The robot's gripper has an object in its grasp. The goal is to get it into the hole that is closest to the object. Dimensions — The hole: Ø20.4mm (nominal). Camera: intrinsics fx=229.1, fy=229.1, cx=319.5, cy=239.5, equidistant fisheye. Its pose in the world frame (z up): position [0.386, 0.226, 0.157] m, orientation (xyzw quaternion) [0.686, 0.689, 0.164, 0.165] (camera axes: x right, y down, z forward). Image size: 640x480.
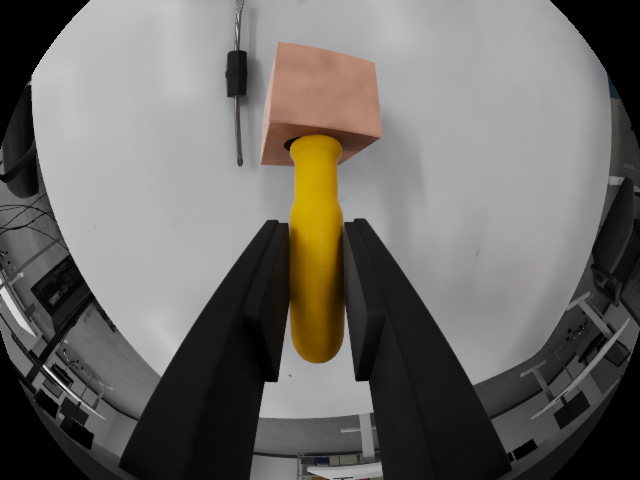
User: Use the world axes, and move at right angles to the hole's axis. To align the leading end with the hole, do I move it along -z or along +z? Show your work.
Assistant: Move right ≈ -2.3 mm, along [0.01, 1.00, -0.03]
Move to the far side ≈ 3.4 mm, along [0.41, -0.03, -0.91]
z: -2.3 × -0.03 + 3.4 × -0.91 = -3.0 mm
So: -z
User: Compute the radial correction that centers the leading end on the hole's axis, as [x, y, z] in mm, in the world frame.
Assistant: [1.4, -2.4, -3.0]
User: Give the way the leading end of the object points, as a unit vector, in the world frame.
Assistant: [-0.82, -0.01, -0.57]
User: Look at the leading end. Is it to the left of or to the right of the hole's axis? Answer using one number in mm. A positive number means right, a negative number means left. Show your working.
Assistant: Leading end at [316, 146], hole at [310, 146]
Gap along the axis ≈ 1.5 mm
Pushed straight in, it lands at [316, 143]
Its miss has a component of 6.0 px right
Scale that way ≈ 2.63 px/mm
Offset = 6.0 / 2.63 = 2.3 mm
So: 2.3
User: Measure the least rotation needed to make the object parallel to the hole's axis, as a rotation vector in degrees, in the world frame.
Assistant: [0, 10, -1]
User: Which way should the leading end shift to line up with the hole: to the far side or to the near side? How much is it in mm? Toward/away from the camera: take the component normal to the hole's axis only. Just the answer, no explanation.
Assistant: far side, 3.4 mm
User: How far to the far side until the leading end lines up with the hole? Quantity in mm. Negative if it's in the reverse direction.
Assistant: 3.4
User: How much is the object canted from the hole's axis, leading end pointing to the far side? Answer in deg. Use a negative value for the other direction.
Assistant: 10
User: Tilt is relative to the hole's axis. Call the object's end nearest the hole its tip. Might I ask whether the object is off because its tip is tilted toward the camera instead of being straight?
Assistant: No
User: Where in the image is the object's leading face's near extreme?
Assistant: [316, 132]
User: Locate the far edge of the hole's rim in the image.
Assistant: [310, 154]
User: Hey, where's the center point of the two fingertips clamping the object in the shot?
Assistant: [316, 253]
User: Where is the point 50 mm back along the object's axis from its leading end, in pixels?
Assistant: [316, 285]
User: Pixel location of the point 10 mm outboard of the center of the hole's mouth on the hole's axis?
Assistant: [309, 170]
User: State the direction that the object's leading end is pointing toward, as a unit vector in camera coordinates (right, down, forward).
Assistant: [-0.01, -0.99, 0.13]
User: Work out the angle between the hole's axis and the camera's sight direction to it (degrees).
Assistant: 69°
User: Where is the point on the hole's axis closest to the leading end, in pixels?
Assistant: [309, 149]
